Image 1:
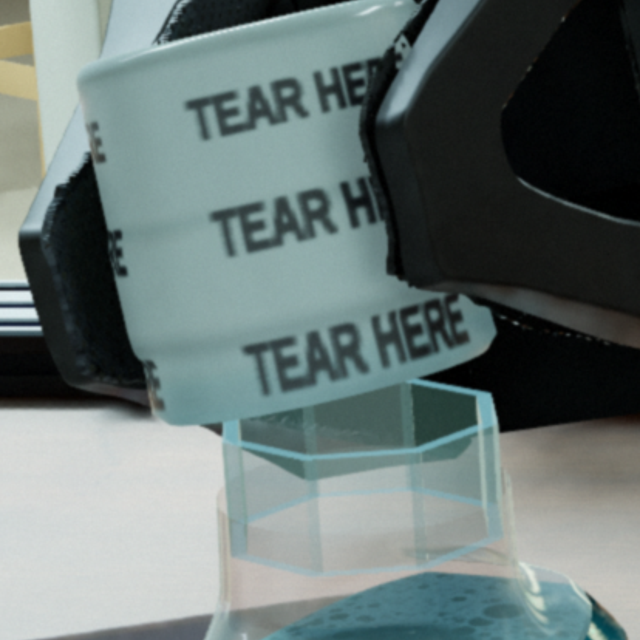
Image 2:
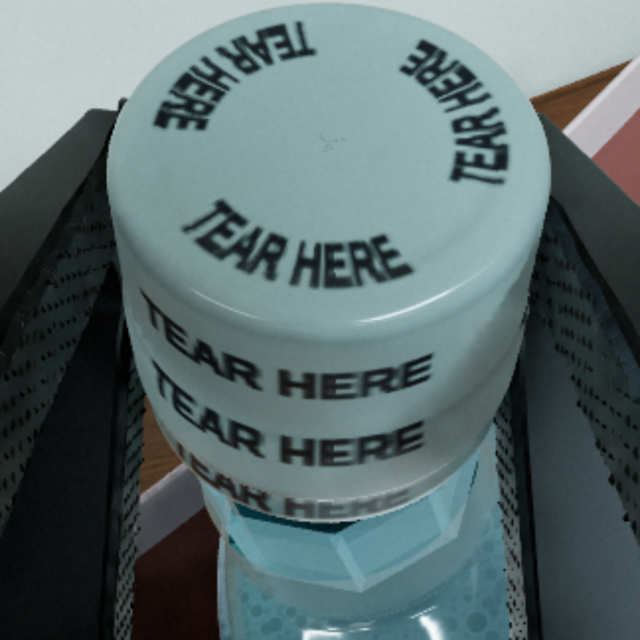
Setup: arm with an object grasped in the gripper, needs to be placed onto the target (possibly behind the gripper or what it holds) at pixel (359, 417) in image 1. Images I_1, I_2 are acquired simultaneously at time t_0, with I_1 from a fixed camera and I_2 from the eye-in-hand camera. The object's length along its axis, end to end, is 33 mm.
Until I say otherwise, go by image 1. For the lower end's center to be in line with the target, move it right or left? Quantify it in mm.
3 mm right

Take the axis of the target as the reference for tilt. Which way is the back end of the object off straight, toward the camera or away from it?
Away from the camera, by 9.8°.

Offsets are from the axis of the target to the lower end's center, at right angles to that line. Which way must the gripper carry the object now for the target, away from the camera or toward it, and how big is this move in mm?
Away from the camera, 3 mm.

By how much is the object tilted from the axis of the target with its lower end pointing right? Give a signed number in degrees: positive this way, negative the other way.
9.3

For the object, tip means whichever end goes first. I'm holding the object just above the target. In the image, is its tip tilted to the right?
Yes
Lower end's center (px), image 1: x=327, y=384
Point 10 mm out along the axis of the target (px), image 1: x=351, y=310
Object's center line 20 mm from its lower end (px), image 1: x=276, y=166
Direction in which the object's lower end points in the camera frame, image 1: [0.22, 0.97, 0.13]
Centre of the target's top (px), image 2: x=322, y=423
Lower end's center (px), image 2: x=325, y=369
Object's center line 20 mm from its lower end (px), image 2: x=327, y=245
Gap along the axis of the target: 4 mm
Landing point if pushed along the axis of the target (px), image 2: x=334, y=390
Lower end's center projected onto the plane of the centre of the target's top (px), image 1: x=330, y=426
